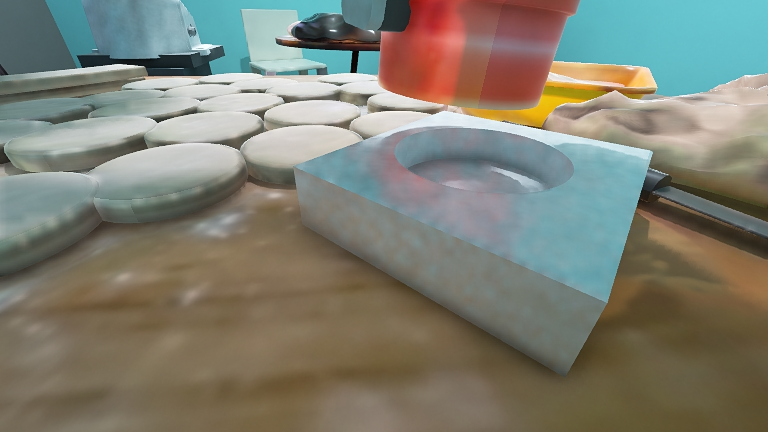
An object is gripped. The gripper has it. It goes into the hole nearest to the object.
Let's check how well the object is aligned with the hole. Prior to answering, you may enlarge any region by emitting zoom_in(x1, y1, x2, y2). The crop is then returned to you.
zoom_in(300, 0, 700, 400)
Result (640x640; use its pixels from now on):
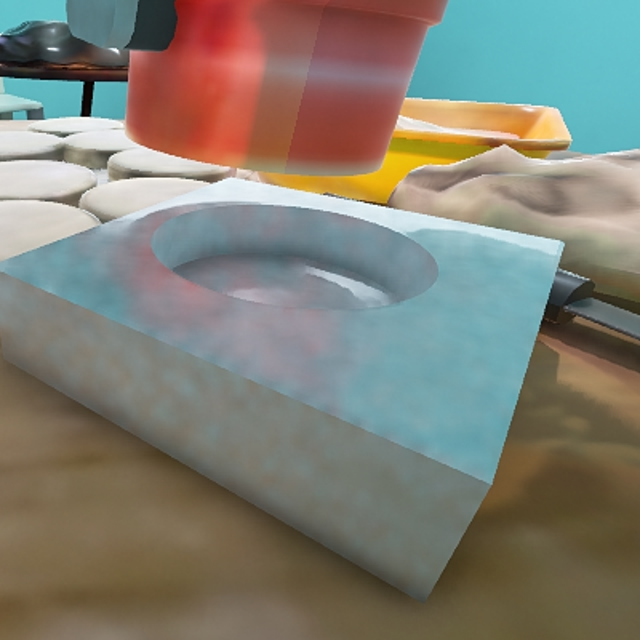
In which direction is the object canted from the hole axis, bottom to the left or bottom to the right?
left
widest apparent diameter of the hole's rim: 289 px
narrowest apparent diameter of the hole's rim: 101 px
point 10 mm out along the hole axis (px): [293, 206]
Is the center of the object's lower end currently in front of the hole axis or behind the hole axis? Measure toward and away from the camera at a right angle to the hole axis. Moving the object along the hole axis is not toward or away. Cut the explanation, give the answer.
behind
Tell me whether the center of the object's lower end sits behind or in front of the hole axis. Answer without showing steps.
behind
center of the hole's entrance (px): [286, 245]
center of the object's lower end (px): [249, 144]
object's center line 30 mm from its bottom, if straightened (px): [266, 5]
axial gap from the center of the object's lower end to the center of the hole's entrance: 21.2 mm
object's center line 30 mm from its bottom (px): [276, 6]
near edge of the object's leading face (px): [239, 168]
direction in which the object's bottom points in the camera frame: [-0.09, 0.85, 0.53]
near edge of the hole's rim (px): [284, 306]
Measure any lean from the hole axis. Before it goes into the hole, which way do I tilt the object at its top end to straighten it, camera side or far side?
Camera side
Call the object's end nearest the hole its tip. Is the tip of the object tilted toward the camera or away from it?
toward
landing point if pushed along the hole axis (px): [239, 223]
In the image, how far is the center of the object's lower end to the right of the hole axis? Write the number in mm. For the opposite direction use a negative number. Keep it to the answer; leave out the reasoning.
-13.1
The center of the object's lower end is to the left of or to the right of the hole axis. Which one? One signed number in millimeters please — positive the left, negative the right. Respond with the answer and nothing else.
13.1
